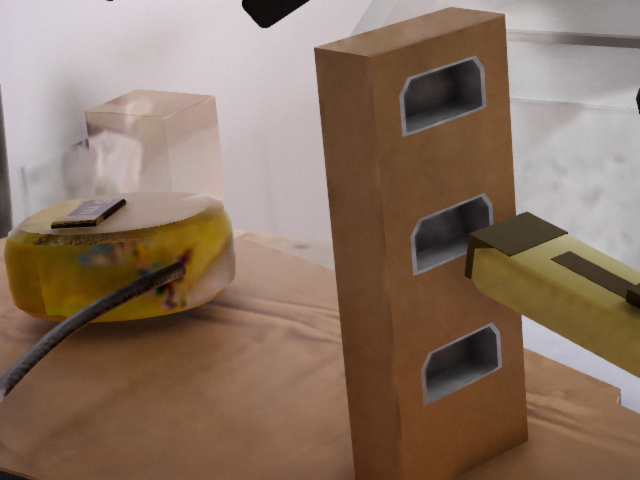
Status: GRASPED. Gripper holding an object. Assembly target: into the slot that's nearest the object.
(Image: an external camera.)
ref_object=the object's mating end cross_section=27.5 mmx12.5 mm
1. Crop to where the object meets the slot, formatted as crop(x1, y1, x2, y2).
crop(290, 100, 640, 450)
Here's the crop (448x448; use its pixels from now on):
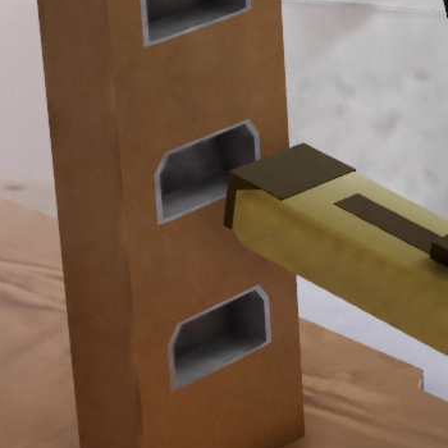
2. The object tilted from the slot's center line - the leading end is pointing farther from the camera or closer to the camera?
closer
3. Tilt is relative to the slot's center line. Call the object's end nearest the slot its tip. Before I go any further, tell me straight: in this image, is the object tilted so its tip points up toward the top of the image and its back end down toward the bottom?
Yes
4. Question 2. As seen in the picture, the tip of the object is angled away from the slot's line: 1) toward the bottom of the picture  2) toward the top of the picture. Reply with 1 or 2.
2
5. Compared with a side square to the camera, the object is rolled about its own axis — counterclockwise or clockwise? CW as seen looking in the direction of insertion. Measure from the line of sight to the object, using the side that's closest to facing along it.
counterclockwise
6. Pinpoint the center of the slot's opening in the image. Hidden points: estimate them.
(208, 169)
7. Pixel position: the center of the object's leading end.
(263, 183)
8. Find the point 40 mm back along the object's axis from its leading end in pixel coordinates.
(413, 263)
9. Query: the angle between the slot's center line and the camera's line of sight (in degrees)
48 degrees
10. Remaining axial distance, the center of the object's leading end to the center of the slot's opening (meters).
0.0151 m
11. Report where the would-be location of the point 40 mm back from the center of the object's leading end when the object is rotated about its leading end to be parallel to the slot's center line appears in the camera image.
(418, 224)
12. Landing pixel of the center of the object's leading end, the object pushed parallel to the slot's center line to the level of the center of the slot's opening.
(210, 169)
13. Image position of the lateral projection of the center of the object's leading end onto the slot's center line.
(261, 183)
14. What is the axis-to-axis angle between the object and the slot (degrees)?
12 degrees
